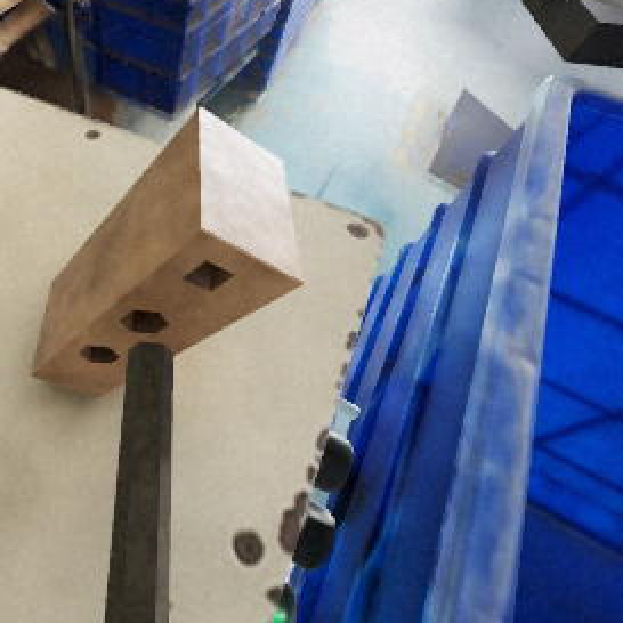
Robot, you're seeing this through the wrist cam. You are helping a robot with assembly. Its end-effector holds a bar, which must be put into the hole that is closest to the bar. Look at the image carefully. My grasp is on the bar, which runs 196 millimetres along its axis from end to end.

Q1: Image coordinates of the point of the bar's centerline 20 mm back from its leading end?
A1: x=145, y=443
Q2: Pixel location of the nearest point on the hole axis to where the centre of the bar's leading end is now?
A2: x=141, y=367
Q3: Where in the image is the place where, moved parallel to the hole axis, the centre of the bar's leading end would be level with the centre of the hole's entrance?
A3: x=153, y=305
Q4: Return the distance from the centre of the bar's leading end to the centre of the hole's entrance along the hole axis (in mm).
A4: 12.5
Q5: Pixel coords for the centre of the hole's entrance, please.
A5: x=144, y=322
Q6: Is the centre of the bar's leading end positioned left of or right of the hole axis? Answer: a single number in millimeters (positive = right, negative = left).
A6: 2.0
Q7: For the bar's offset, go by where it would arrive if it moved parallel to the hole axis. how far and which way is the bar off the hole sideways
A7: 2.0 mm right
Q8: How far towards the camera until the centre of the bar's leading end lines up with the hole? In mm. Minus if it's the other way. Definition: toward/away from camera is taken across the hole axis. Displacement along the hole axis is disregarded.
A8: -8.2
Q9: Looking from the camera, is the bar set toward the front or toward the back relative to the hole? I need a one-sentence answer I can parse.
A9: It is set toward the front.
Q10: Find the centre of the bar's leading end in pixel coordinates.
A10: x=150, y=352
